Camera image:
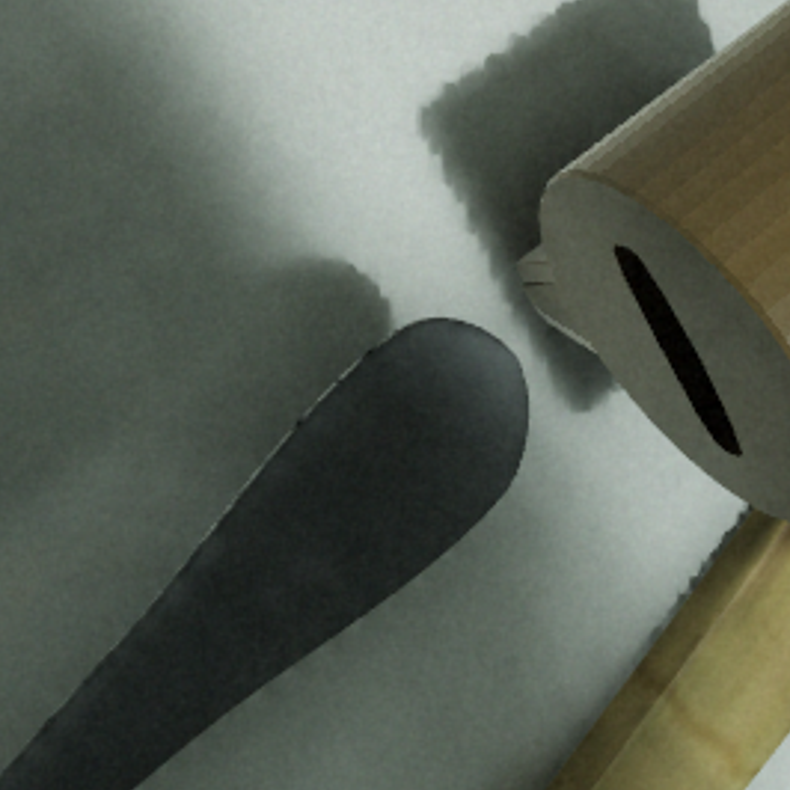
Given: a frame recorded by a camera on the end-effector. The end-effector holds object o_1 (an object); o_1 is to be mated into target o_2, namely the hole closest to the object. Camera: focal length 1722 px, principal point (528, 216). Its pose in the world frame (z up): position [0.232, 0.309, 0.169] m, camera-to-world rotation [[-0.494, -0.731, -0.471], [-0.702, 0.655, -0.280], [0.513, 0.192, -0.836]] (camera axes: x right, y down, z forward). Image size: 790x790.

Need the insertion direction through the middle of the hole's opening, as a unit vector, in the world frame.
[-0.11, -0.99, 0.00]
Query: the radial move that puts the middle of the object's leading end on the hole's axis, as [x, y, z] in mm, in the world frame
[-7.6, 0.8, 7.3]
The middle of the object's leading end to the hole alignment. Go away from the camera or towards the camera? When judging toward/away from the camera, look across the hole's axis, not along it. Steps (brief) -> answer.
Leading end at (513, 357), hole at (680, 354)
Gap along the axis ≈ 13.6 mm
Pushed straight in, it lands at (611, 279)
Its miss has a component of 6.5 px away from the camera
Scale that way ≈ 3.36 px/mm
Offset = 6.5 / 3.36 = 1.9 mm
Final answer: towards
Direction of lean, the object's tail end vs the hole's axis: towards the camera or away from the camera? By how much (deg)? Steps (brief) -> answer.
If it were straight, the object would be seen about 74° from end-on
It's seen about 68° from end-on
Its tail end leans 74 - 68 = 6° towards the camera, so its leading end points away from the camera
Final answer: 6 degrees towards
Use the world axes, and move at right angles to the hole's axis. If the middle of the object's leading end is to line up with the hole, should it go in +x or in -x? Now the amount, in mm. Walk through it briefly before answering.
Move down in the image ≈ 10.4 mm, along [-0.83, 0.09, 0.54]
Move away from the camera ≈ -1.9 mm, along [-0.54, 0.06, -0.84]
x: 10.4 × -0.83 + -1.9 × -0.54 = -7.6 mm
Final answer: 7.6 mm -x
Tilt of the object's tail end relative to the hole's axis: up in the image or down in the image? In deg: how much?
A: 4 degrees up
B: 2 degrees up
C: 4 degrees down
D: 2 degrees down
C
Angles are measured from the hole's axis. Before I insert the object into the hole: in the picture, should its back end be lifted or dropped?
Lifted
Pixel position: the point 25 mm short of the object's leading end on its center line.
(334, 524)
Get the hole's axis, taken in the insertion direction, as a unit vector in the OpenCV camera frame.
[0.75, -0.57, 0.33]
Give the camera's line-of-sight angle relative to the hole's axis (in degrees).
70
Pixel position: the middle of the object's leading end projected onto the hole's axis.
(582, 435)
